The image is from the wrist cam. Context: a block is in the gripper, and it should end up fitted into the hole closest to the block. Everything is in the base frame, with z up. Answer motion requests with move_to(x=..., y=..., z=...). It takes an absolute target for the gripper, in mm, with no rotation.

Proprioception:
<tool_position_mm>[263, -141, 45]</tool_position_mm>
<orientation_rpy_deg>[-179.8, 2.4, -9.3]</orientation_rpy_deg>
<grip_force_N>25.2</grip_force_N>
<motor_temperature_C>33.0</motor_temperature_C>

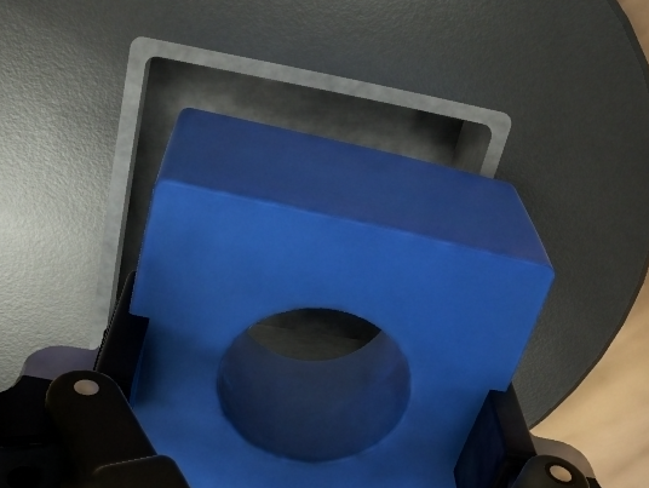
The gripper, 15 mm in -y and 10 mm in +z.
move_to(x=263, y=-156, z=55)
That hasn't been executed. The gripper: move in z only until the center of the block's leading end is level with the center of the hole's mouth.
move_to(x=263, y=-141, z=40)
